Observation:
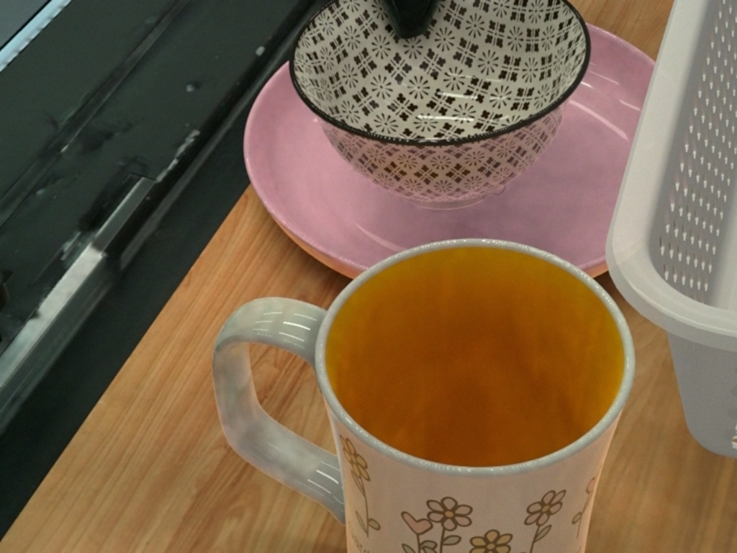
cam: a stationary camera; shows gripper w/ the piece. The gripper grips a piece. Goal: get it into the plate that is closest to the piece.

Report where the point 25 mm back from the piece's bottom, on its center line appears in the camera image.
(443, 122)
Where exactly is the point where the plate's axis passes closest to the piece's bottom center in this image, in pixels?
(468, 120)
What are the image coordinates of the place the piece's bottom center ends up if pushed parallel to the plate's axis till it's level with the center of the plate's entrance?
(446, 176)
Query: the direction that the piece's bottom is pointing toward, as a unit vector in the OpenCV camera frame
[0.10, 0.71, 0.70]
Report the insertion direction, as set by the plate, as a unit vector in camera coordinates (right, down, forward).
[0.04, 0.71, 0.70]
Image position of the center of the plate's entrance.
(468, 127)
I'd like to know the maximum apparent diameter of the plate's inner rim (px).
444
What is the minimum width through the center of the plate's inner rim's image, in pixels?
274
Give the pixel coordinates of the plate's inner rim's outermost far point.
(469, 5)
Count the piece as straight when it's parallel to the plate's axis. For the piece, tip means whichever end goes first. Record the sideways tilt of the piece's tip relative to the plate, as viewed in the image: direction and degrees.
Right, 3°
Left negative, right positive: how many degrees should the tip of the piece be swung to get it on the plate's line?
-3°
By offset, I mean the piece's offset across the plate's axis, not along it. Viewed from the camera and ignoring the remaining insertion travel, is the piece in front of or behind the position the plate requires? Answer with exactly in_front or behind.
in_front
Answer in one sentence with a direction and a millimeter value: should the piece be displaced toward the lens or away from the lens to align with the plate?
It should be displaced 34 mm away from the lens.
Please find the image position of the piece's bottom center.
(446, 169)
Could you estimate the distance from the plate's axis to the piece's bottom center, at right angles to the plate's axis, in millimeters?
35
